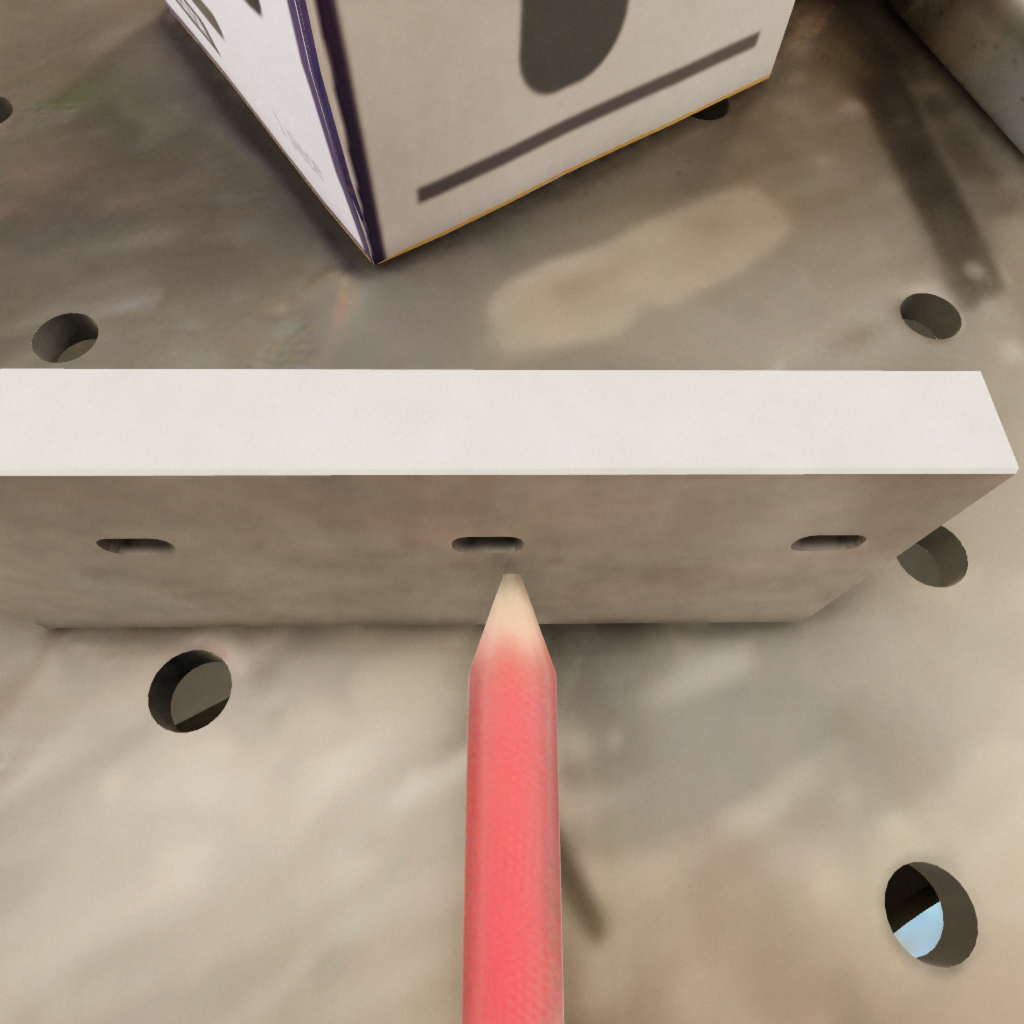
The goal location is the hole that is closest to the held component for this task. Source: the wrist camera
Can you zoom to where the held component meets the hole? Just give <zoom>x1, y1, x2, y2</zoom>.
<zoom>310, 460, 670, 820</zoom>
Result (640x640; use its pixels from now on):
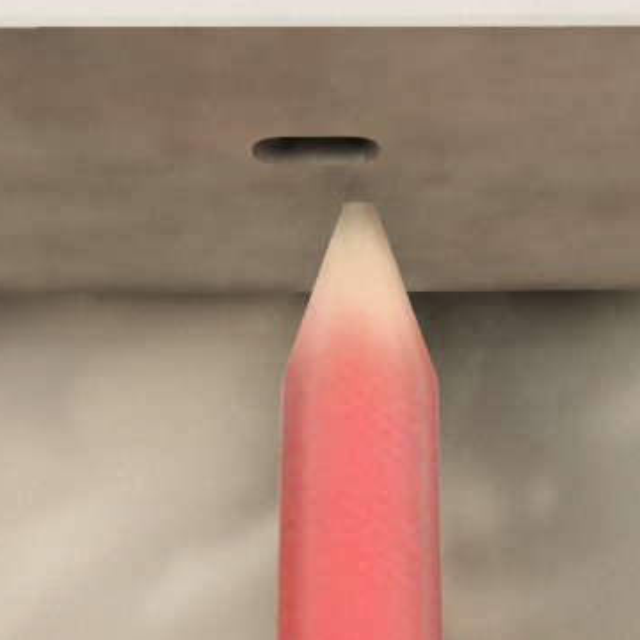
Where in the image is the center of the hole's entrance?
(316, 151)
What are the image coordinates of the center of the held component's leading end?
(359, 204)
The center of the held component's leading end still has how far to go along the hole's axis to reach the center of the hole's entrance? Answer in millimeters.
3.0 mm
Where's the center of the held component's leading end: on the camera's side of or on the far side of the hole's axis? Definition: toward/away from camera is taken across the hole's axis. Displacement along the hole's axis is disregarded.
far side
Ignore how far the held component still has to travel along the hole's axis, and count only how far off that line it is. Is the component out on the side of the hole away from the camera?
Yes
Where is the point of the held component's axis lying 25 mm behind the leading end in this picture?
(359, 510)
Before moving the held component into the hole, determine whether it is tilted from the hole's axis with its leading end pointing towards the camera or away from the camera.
towards
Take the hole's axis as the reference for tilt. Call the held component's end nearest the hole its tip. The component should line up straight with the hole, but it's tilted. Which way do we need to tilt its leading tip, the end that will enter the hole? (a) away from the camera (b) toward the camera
a
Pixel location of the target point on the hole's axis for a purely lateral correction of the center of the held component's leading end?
(316, 184)
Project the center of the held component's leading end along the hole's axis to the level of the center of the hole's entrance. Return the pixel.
(358, 171)
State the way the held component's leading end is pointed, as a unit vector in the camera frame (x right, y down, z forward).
[0.00, -0.94, 0.33]
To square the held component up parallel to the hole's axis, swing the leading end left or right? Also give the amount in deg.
left, 1°
